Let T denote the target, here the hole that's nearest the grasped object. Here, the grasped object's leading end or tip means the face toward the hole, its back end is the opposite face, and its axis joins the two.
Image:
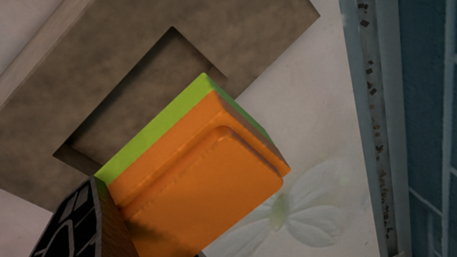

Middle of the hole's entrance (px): (141,116)
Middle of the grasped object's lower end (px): (161,169)
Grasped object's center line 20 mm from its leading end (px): (173,214)
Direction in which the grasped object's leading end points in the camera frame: [-0.19, -0.55, 0.81]
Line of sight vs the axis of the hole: 33°
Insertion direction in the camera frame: [-0.28, -0.53, 0.80]
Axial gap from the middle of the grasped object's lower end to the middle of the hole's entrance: 29 mm
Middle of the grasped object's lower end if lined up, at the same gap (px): (160,163)
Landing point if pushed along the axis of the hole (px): (142,122)

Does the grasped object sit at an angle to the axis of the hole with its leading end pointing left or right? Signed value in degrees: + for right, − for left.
5

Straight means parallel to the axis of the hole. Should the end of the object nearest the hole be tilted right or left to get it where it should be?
left

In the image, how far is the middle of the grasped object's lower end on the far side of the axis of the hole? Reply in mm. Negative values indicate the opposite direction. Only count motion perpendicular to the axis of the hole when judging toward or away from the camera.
2

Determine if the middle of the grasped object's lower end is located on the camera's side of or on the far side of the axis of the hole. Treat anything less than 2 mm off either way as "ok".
Far side

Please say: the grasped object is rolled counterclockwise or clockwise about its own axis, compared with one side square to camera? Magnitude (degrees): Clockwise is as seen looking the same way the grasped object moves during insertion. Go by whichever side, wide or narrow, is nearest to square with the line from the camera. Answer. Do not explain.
Counterclockwise, 33°
